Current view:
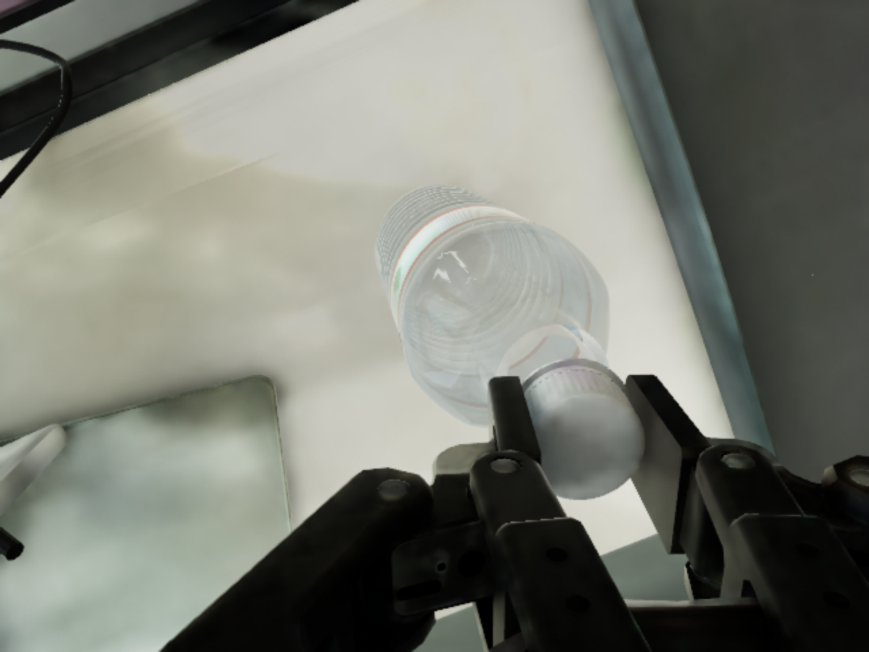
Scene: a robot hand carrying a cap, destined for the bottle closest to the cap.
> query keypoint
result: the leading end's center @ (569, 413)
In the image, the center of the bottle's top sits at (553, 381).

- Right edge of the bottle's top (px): (600, 379)
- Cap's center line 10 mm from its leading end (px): (578, 434)
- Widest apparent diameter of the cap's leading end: 123 px
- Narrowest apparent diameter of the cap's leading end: 108 px
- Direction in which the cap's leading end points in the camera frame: [-0.01, -0.34, 0.94]
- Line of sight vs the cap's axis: 28.4°
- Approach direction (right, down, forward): [-0.14, -0.26, 0.96]
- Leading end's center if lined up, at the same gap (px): (557, 387)
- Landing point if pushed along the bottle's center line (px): (565, 407)
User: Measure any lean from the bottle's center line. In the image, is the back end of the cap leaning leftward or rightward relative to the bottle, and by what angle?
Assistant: Leftward, 7.1°
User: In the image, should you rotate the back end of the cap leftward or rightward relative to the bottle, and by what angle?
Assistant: Rightward, 7.1°
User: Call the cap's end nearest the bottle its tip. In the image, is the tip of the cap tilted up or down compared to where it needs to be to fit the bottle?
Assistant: up
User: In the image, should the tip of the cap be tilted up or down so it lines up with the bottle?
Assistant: down
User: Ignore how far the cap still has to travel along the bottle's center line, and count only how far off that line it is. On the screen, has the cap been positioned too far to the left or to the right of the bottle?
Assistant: It has been positioned too far to the right.
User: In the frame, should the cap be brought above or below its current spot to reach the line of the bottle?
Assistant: Above
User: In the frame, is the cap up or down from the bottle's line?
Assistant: It's down from the line in the frame.
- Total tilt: 8.4°
